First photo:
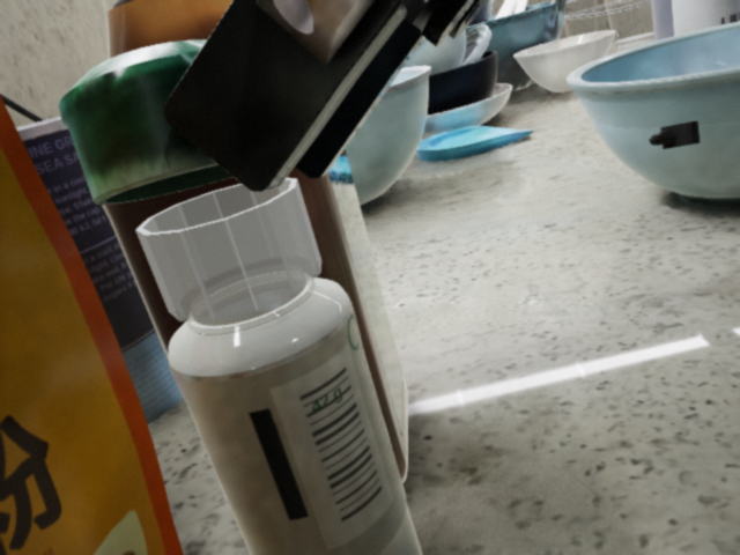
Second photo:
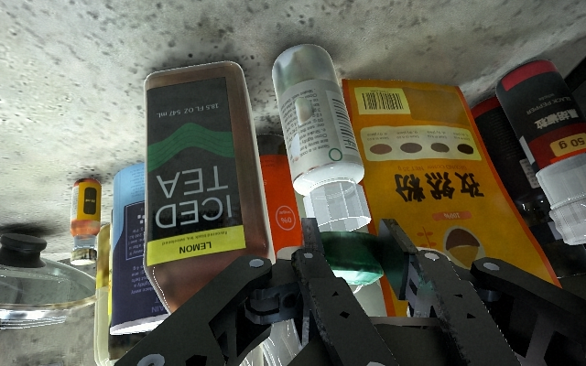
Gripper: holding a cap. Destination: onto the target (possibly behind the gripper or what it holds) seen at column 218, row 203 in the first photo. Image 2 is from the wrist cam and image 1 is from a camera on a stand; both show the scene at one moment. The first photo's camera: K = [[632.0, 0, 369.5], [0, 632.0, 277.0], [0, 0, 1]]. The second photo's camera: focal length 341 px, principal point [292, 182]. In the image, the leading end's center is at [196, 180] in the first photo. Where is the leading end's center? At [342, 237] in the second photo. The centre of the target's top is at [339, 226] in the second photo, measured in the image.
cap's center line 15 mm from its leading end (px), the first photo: [173, 106]
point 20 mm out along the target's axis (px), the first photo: [184, 105]
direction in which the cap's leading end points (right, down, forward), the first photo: [0.27, 0.95, 0.13]
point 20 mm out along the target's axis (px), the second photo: [349, 264]
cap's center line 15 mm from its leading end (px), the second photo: [343, 266]
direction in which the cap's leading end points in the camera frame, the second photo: [0.04, -0.94, 0.33]
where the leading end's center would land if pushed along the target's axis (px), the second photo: [340, 227]
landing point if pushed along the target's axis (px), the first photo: [206, 207]
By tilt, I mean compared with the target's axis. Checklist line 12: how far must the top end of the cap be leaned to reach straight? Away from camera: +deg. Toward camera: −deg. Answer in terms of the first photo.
-13°
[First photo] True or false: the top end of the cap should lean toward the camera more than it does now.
True
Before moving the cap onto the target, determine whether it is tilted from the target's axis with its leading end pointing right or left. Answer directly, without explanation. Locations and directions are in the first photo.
left
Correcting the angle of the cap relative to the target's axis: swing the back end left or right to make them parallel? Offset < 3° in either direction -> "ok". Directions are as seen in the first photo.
ok
